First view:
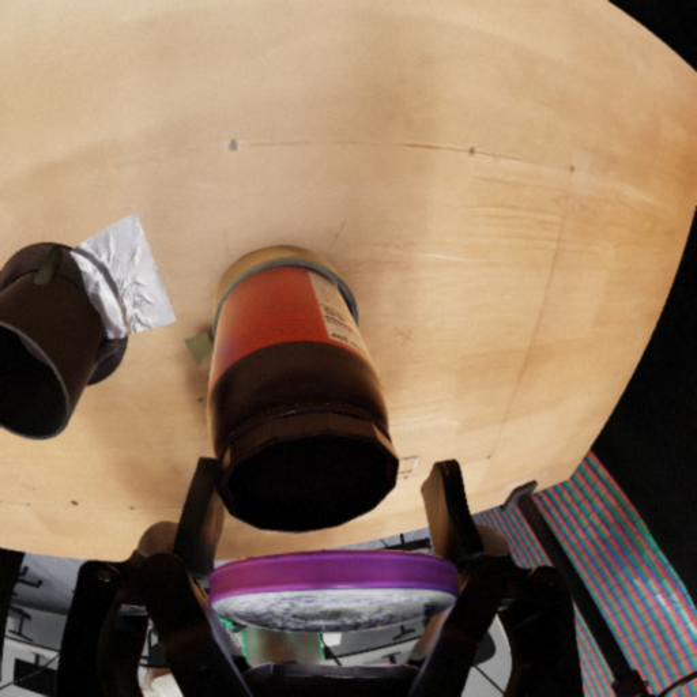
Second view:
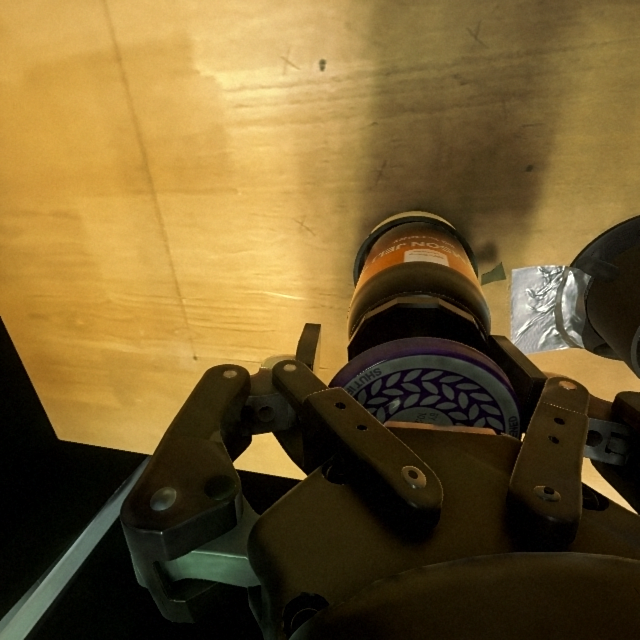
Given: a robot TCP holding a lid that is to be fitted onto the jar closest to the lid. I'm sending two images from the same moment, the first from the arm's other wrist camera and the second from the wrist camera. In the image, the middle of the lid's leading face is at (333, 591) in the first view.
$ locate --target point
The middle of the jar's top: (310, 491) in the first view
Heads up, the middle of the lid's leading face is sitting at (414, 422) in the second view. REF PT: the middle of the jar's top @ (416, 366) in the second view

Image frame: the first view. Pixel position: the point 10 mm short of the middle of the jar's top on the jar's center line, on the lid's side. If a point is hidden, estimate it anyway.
(315, 517)
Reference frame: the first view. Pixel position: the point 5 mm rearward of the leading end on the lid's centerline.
(334, 607)
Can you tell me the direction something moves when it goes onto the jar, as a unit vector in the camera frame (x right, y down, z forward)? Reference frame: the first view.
[-0.22, -0.56, 0.80]
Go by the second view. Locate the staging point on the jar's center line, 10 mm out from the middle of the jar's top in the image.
(416, 379)
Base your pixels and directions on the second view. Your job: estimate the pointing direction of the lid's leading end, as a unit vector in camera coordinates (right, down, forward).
[0.07, -0.41, 0.91]
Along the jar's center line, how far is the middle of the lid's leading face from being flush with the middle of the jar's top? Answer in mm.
35.0 mm
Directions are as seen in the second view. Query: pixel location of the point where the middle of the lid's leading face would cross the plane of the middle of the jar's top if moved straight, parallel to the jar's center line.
(414, 367)
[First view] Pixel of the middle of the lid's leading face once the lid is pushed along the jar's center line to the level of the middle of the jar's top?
(312, 490)
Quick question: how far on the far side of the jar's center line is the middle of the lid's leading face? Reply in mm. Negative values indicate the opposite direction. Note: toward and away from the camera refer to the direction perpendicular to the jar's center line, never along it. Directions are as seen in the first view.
-0.5
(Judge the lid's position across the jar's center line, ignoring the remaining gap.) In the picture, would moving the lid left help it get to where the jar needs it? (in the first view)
Yes
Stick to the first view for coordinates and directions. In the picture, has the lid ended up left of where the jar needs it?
No
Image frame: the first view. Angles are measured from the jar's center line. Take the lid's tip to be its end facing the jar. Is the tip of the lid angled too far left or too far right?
Too far right
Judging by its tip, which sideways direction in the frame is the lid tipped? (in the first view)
Right
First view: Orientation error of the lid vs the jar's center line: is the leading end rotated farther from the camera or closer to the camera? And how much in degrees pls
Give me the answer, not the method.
Closer, 2°
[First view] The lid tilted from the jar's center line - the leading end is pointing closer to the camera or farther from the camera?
Closer
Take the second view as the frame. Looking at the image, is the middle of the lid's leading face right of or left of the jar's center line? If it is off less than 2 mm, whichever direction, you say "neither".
neither
